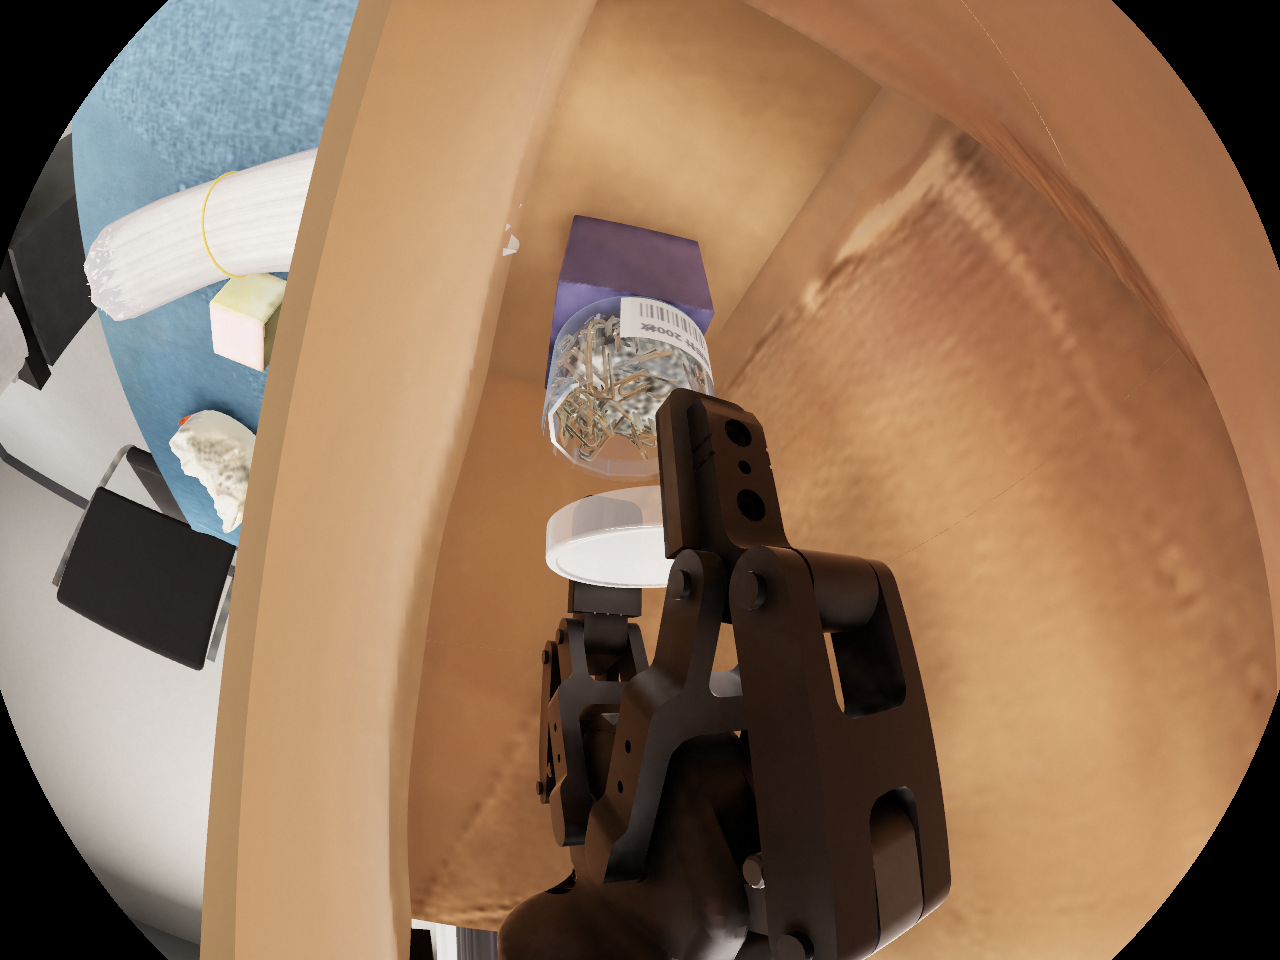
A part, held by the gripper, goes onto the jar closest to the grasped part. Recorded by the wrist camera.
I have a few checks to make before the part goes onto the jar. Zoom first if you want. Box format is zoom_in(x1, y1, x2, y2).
zoom_in(440, 180, 860, 600)
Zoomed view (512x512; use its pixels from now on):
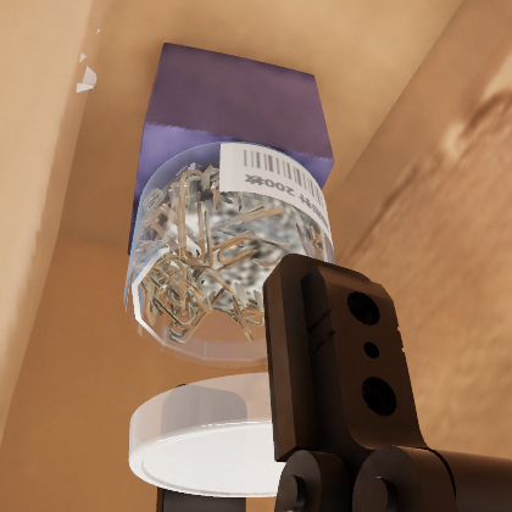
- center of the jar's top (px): (232, 305)
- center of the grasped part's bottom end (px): (264, 428)
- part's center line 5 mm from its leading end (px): (265, 450)
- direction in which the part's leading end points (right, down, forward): [-0.04, -0.90, 0.43]
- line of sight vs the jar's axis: 50 degrees
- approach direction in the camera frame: [-0.01, -0.83, 0.56]
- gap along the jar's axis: 35 mm
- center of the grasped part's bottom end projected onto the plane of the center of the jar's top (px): (259, 303)
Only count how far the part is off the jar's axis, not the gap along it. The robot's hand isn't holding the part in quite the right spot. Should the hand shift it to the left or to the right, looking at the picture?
It should shift it to the left.
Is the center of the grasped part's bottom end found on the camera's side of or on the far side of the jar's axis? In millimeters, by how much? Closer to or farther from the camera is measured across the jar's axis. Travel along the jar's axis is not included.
0 mm
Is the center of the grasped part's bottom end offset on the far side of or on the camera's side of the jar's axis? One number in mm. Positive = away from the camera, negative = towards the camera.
0
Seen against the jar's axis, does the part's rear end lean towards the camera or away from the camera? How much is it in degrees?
8 degrees away
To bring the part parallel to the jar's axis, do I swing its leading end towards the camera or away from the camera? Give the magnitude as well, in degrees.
8 degrees away
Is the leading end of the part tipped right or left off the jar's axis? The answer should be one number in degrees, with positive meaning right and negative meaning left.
-1
